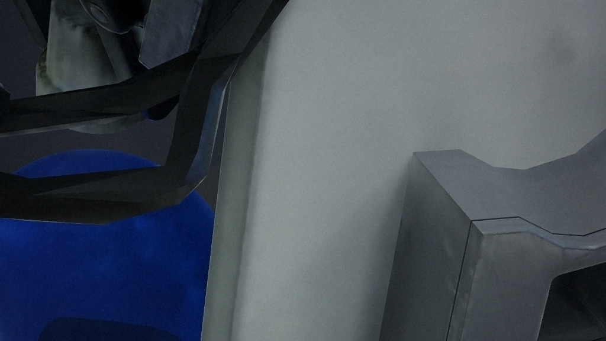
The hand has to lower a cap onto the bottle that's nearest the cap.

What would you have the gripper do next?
Tilt the cap's rear end 4.2 degrees away from the camera, pivoting on its lower end. Shift the cap 3.0 mm away from the camera. Then push it straight on.
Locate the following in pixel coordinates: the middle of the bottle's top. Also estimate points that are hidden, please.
(98,168)
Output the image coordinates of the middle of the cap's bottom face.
(97,94)
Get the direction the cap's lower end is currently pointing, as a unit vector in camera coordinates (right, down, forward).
[-0.08, 0.74, 0.67]
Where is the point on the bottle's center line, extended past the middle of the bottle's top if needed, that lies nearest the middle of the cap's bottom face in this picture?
(104,86)
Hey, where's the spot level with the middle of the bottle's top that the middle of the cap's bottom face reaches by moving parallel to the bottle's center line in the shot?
(91,176)
